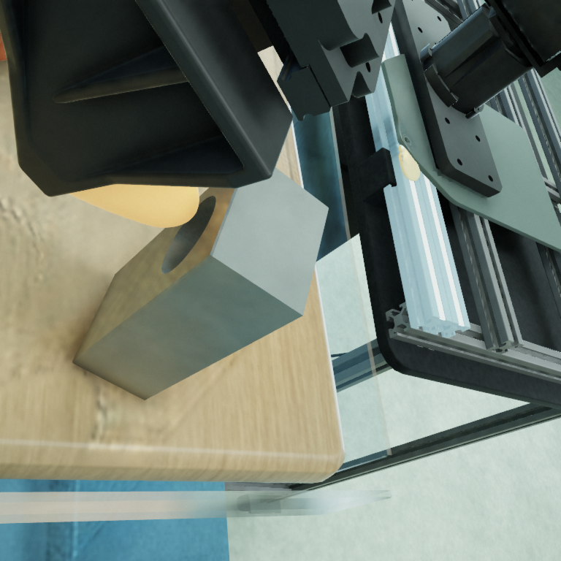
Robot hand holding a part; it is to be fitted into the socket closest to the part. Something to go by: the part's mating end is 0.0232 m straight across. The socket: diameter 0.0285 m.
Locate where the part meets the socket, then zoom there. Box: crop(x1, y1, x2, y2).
crop(120, 110, 330, 320)
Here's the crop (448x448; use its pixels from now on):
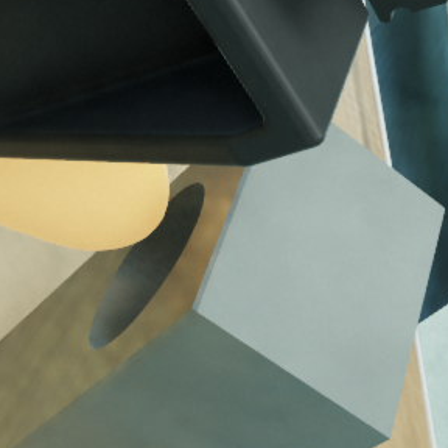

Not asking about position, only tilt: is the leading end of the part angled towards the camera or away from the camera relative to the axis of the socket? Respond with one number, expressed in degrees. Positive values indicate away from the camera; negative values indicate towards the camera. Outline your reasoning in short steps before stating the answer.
Leading end at (156, 225)
10 mm back along its center line: (100, 182)
If it were straight, that would be at (97, 185)
The difference has a component of 0.1 px towards the camera
At about 1.24 px/mm, that's 0.1 / 1.24 = 0.1 mm
Its back end leans asin(0.1 / 10) = 1° that way, so its leading end points away from the camera
Final answer: 1

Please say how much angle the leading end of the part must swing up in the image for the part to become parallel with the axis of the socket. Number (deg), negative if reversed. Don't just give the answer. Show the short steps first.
Leading end at (156, 225)
10 mm back along its center line: (100, 182)
If it were straight, that would be at (97, 185)
The difference has a component of 4.3 px up in the image
At about 7.13 px/mm, that's 4.3 / 7.13 = 0.6 mm
Its back end leans asin(0.6 / 10) = 3° that way, so its leading end points down in the image
Final answer: 3

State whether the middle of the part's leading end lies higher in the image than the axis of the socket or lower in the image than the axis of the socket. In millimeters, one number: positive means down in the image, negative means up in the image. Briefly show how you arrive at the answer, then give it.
Leading end at (156, 225), socket at (145, 265)
Gap along the axis ≈ 2.2 mm
Pushed straight in, it lands at (168, 233)
Its miss has a component of 39.0 px up in the image
Scale that way ≈ 6.93 px/mm
Offset = 39.0 / 6.93 = 5.6 mm
Final answer: -5.6

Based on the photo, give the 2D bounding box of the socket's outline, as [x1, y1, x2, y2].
[89, 183, 204, 349]

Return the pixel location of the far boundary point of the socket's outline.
(128, 252)

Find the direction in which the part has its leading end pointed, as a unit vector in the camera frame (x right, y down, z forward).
[0.73, 0.56, 0.39]

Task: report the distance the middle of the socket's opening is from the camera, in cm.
19.3 cm
